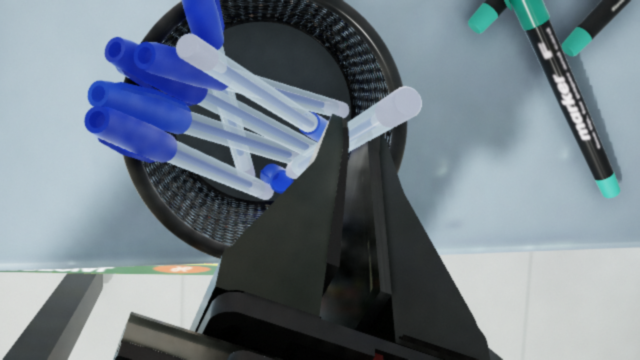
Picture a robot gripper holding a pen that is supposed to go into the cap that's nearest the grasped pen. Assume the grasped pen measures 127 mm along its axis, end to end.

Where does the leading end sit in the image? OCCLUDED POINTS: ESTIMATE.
[286, 175]
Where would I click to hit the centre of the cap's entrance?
[281, 181]
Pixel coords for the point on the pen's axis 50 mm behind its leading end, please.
[319, 154]
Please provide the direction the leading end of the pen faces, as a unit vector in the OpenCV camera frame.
[-0.26, 0.13, 0.96]
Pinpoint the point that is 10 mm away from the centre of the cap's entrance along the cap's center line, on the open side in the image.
[284, 184]
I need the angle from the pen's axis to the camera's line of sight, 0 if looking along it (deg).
15 degrees
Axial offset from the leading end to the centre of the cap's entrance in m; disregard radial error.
Hard to tell from nearly end-on: roughly 0.0000 to 0.0100 m. A side view would help.
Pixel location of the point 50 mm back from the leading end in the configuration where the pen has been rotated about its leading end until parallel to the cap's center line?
[305, 189]
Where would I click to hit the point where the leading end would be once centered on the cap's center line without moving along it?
[282, 181]
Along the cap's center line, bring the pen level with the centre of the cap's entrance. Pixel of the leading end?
[286, 174]
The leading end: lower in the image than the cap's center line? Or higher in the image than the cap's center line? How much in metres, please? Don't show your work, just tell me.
Higher, 0.0027 m
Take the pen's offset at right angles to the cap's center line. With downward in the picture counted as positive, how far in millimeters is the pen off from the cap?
-2.7 mm
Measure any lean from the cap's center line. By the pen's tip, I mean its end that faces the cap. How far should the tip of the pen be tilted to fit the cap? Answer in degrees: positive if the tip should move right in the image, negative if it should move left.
+6°
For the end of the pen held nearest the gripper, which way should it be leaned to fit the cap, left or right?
left
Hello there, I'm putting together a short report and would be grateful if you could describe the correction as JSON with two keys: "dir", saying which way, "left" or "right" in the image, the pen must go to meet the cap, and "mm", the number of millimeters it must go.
{"dir": "left", "mm": 1.7}
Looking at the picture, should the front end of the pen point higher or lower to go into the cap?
higher
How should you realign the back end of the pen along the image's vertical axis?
Tilt it down
